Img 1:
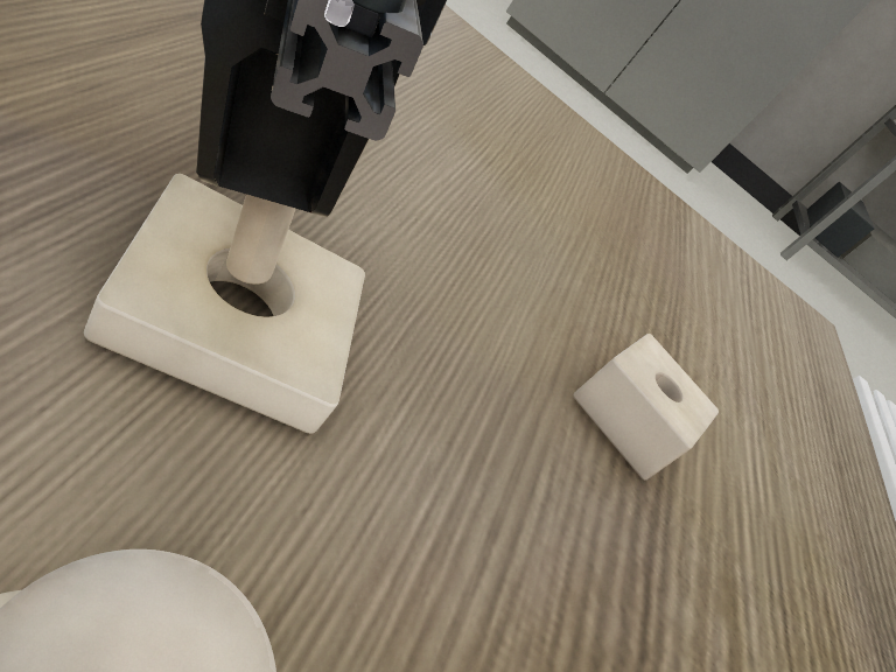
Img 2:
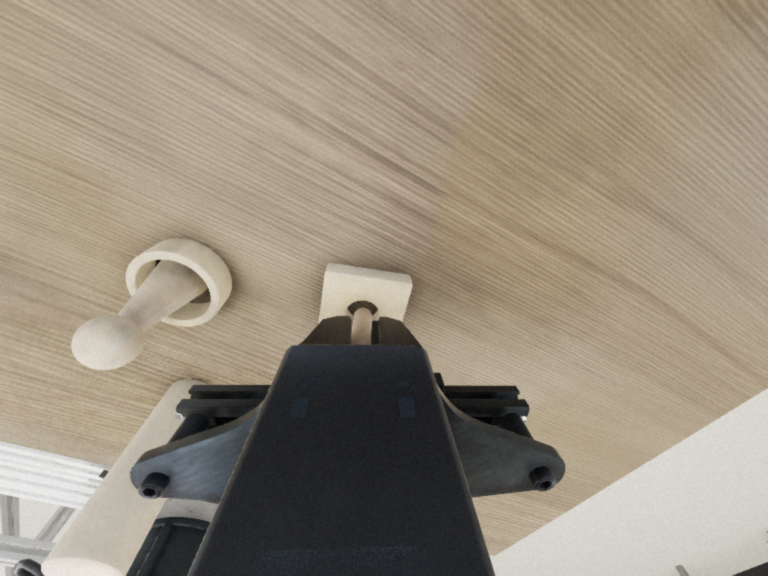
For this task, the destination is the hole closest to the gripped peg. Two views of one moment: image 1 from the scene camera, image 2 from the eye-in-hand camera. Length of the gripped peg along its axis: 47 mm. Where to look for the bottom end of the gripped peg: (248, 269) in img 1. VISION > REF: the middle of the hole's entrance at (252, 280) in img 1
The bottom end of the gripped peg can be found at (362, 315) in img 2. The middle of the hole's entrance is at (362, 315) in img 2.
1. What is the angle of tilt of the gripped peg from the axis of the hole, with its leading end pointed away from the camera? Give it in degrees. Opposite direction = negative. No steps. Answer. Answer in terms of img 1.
1
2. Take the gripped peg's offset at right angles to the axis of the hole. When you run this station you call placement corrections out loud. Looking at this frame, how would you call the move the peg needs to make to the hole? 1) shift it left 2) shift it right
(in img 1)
2
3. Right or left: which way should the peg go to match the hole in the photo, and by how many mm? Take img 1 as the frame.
Right, 2 mm
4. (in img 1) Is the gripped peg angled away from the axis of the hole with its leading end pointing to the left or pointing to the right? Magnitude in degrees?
8 degrees right
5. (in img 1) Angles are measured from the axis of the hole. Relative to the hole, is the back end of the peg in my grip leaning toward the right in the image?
No
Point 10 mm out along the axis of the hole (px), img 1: (272, 245)
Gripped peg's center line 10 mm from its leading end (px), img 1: (261, 231)
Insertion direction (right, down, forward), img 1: [-0.54, 0.62, 0.58]
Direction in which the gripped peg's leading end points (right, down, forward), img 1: [-0.41, 0.66, 0.62]
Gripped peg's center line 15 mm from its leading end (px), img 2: (362, 329)
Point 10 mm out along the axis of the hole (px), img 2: (361, 327)
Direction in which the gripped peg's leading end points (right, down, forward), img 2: [-0.05, -0.38, 0.93]
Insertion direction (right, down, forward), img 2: [-0.03, -0.50, 0.86]
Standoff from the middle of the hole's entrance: 2 mm
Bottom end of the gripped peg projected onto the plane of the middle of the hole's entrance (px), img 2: (362, 312)
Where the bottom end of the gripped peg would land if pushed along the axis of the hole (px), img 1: (245, 276)
